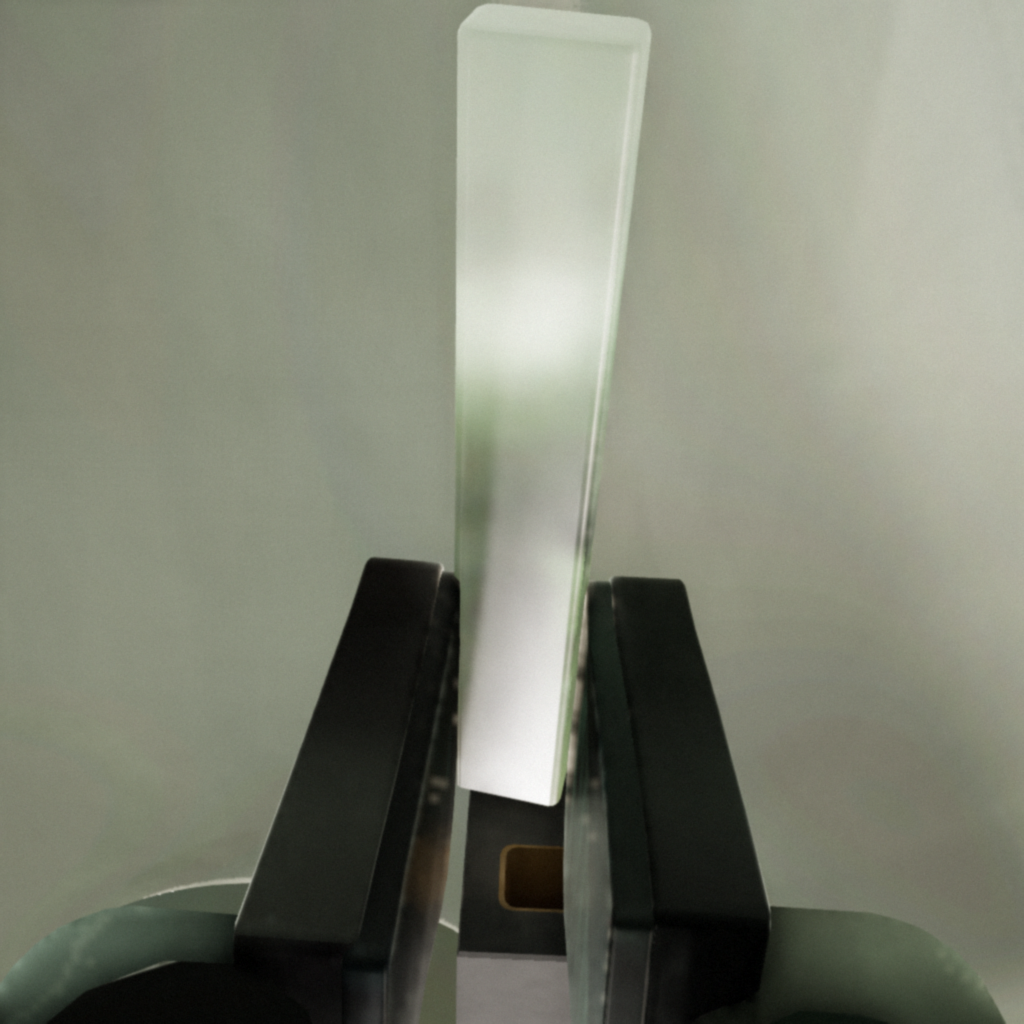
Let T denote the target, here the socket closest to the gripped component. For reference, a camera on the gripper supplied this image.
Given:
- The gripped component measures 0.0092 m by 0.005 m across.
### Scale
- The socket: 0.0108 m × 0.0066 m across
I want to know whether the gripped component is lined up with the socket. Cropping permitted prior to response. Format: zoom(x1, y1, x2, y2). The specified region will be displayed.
zoom(220, 424, 820, 1024)
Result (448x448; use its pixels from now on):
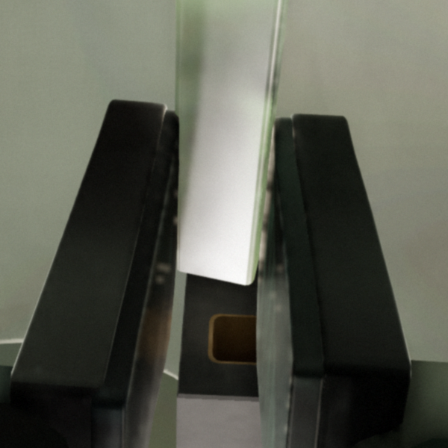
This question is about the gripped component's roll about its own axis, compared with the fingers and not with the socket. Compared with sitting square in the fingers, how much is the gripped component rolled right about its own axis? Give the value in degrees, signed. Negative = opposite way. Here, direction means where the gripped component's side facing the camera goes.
-11
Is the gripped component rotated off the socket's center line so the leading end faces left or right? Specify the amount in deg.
1 degree left
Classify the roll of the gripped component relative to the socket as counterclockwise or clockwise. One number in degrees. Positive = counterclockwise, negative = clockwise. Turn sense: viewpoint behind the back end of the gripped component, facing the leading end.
-11
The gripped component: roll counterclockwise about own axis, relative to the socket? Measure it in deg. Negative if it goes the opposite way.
-11
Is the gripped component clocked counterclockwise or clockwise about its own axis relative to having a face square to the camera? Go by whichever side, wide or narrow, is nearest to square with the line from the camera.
Clockwise
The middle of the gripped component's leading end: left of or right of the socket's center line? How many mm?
5.4 mm left
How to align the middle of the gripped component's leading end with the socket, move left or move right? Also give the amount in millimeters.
5.4 mm right
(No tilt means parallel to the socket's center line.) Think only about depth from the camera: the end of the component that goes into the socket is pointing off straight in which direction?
Away from the camera
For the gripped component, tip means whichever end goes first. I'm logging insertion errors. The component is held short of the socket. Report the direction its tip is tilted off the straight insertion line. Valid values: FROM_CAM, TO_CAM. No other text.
FROM_CAM
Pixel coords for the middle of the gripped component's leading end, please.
[216, 262]
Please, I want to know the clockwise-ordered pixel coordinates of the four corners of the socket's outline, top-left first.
[213, 315], [299, 319], [302, 364], [211, 360]
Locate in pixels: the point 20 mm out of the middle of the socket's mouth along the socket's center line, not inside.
[268, 220]
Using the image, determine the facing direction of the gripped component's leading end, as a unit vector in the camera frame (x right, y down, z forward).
[-0.04, 0.77, 0.63]
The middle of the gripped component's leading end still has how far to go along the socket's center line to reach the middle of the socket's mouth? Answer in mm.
12.9 mm
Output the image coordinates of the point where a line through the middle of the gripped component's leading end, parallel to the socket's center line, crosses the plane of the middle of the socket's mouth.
[213, 336]
